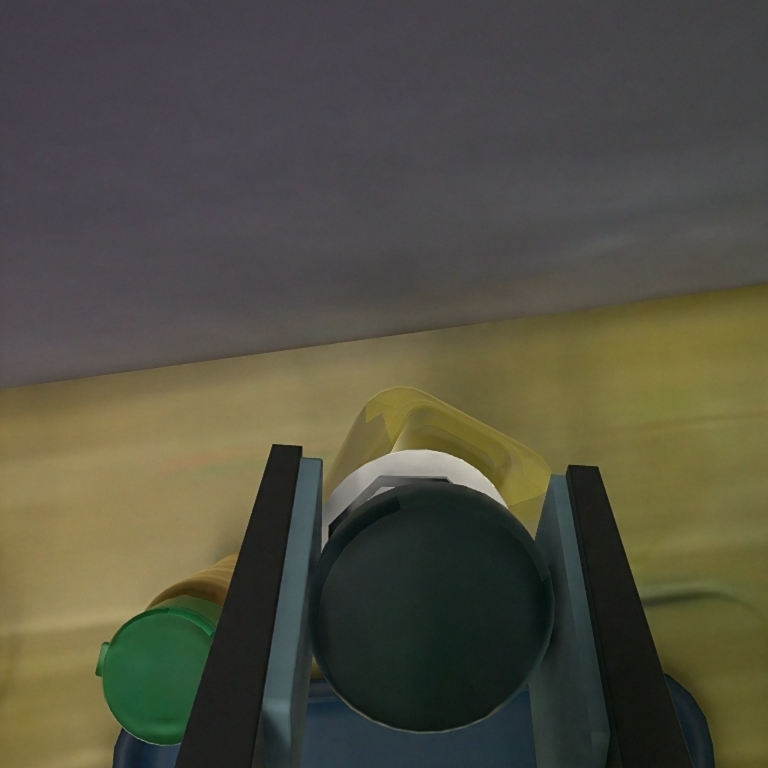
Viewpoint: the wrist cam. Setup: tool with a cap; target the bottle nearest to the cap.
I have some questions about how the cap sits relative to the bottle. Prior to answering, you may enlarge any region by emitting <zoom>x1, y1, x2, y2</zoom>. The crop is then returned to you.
<zoom>230, 428, 570, 768</zoom>
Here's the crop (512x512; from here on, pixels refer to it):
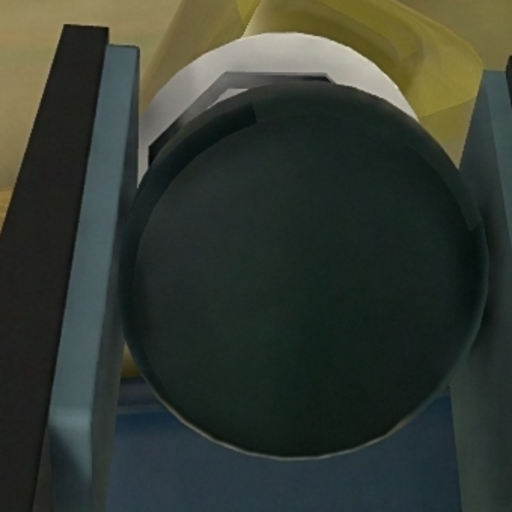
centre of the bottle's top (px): x=272, y=201
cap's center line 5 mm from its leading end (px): x=301, y=270
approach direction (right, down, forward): [0.09, 0.05, 1.00]
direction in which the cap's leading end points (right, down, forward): [0.00, -0.03, 1.00]
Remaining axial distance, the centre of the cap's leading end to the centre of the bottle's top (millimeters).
Hard to tell from nearly end-on: roughly 5 to 20 mm. A side view would help.
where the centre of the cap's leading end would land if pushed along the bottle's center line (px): x=302, y=232
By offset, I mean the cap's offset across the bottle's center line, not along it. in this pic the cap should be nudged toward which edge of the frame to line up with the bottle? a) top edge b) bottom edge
a
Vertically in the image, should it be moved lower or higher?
Higher
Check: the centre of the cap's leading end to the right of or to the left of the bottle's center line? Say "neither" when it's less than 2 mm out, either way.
right
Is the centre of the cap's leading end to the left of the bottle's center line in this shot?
no
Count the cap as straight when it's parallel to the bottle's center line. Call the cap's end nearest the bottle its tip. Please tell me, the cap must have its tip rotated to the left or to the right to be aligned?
To the right.
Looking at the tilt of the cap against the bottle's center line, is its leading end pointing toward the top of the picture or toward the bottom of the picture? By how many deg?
up, 4 degrees
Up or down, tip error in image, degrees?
Up 4°
